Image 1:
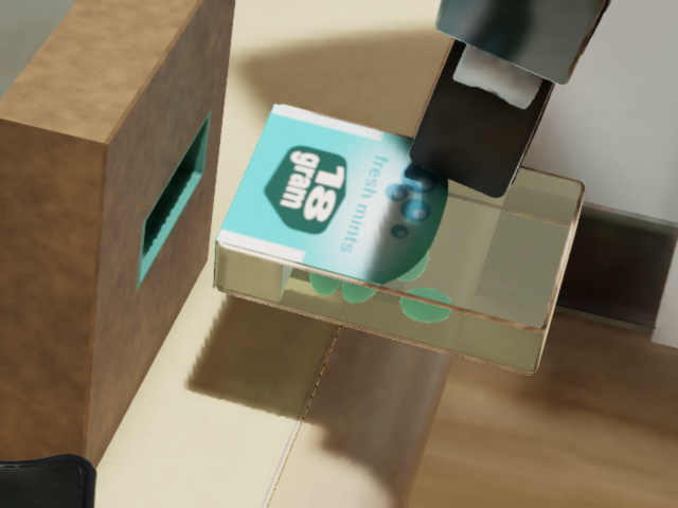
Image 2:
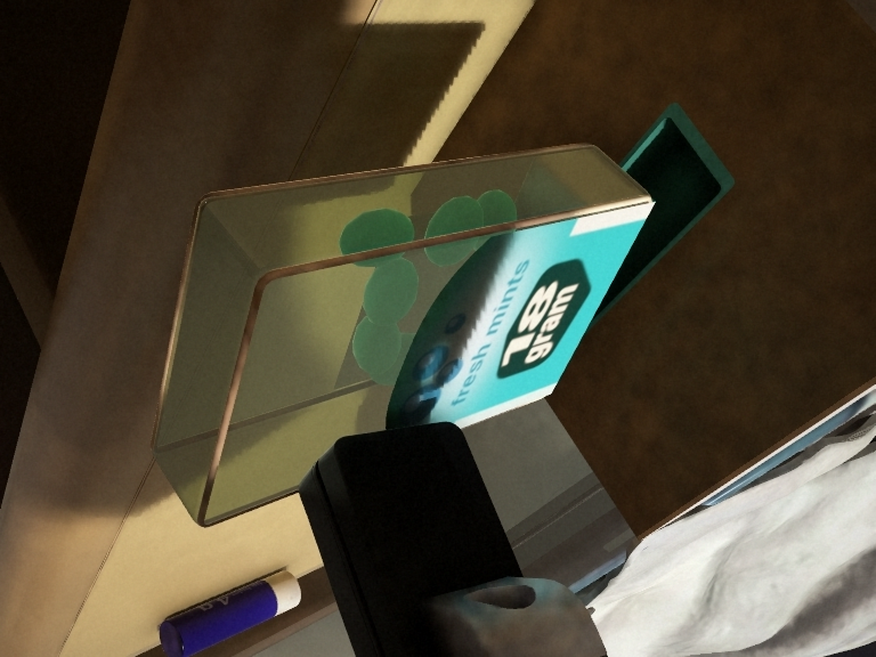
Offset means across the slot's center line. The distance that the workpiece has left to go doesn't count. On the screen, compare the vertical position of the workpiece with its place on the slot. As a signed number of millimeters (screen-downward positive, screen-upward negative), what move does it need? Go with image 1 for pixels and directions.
+4.1 mm
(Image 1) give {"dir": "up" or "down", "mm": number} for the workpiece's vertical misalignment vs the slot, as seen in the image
{"dir": "up", "mm": 4.1}
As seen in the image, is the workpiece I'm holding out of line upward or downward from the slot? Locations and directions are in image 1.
upward
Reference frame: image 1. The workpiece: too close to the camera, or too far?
Too close
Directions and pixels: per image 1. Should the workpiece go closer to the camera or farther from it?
Farther
